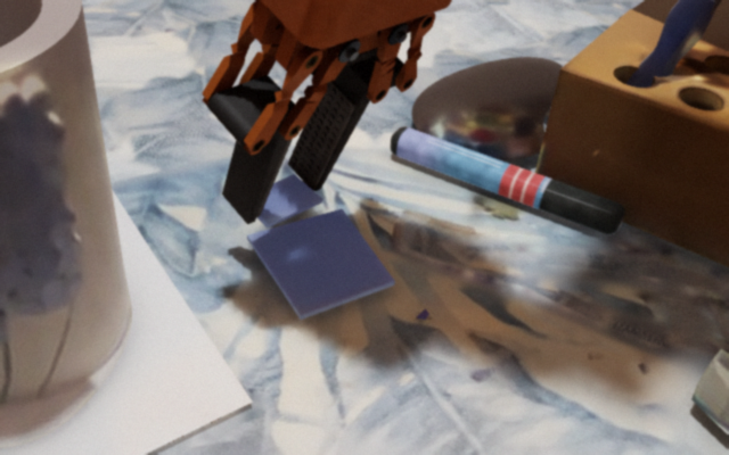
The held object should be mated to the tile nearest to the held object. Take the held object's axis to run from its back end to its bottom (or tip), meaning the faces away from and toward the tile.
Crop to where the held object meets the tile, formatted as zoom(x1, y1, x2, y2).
zoom(200, 80, 550, 430)
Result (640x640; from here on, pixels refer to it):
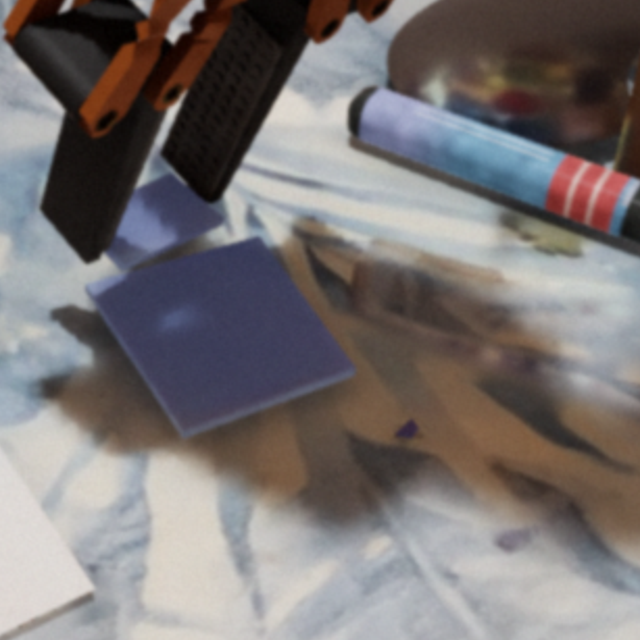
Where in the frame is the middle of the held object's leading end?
(150, 224)
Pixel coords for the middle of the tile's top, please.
(221, 323)
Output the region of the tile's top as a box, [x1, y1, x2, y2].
[85, 231, 364, 432]
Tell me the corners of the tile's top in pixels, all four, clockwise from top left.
(85, 284), (255, 231), (364, 365), (181, 432)
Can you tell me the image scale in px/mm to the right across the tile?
3.6
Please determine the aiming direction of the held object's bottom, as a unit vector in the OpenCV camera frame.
[-0.33, 0.61, 0.73]
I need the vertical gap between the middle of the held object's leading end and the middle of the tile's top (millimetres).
25.1 mm
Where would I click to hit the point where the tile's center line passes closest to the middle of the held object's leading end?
(222, 255)
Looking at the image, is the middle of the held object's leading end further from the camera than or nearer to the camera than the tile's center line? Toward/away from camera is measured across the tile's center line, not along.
Further
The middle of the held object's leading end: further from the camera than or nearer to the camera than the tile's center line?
Further
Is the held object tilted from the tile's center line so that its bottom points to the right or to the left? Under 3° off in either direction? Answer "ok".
Left
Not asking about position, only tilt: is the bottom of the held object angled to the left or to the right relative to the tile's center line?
Left
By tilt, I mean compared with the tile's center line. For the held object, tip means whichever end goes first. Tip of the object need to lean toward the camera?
Yes
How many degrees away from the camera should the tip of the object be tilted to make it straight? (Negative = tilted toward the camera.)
-10°
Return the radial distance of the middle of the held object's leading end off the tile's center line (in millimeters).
23.7 mm
